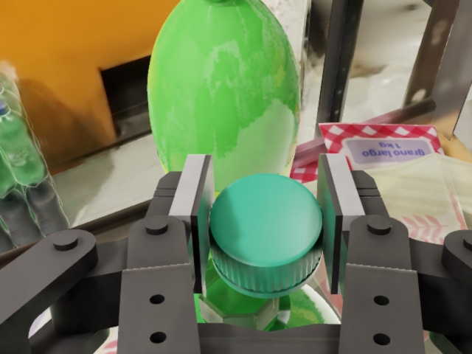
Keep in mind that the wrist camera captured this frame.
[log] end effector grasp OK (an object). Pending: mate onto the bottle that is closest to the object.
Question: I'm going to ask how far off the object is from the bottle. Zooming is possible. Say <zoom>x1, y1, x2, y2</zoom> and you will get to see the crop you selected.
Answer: <zoom>120, 84, 390, 354</zoom>
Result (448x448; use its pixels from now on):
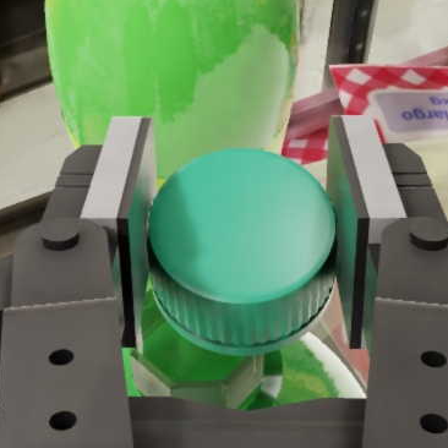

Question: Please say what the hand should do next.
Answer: Swing the object's rear end 2.7° to the far side, pivoting on its leading end. Move the object 8.3 mm left and 1.8 mm to the near side. Then slide it straight on.

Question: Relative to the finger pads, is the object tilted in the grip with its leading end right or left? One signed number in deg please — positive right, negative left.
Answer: +0.5

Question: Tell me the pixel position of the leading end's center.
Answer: (242, 272)

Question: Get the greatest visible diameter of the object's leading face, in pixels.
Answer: 183

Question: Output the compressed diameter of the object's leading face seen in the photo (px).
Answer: 157

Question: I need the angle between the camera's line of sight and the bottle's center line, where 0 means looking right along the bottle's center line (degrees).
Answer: 30.3

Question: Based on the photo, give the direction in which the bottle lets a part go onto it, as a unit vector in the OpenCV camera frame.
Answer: [0.03, 0.65, 0.76]

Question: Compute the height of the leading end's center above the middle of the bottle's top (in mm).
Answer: 15.3

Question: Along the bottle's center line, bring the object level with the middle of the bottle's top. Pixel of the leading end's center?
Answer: (241, 318)

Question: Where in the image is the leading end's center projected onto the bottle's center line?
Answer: (193, 281)
